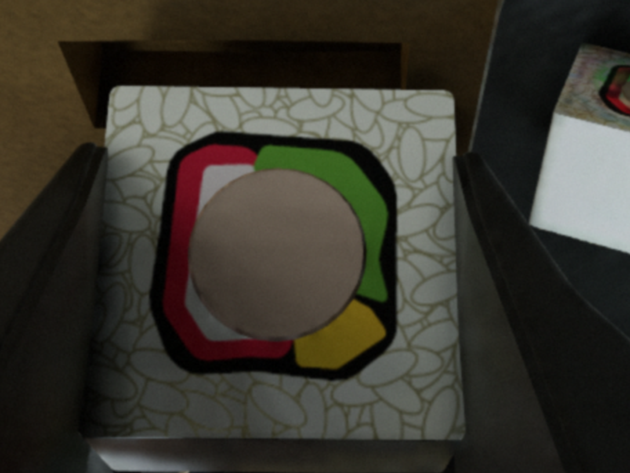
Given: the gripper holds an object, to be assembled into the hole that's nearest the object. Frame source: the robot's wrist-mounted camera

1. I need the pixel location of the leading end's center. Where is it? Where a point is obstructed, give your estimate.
(284, 125)
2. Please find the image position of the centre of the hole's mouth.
(241, 88)
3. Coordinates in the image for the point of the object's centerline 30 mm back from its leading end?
(276, 393)
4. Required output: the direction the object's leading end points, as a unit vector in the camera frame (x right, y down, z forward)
[0.00, -0.89, 0.46]
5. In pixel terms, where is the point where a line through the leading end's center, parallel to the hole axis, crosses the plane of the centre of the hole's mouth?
(285, 83)
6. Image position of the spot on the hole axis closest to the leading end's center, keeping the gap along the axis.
(238, 130)
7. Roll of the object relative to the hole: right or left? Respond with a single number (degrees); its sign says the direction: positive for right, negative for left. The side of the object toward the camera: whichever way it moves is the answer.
1
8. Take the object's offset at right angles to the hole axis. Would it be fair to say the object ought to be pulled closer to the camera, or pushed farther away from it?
pushed
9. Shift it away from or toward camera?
Away
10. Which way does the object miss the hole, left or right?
right
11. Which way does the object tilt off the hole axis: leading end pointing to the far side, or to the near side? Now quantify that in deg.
near side, 2 deg
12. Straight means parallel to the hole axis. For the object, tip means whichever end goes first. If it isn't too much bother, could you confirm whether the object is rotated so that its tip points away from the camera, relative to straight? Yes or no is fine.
No
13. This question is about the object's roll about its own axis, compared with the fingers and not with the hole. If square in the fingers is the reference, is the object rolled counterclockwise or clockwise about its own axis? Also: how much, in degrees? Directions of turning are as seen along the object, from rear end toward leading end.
counterclockwise, 1 deg
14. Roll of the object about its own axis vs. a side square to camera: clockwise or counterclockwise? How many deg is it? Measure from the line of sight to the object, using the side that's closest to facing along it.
counterclockwise, 2 deg
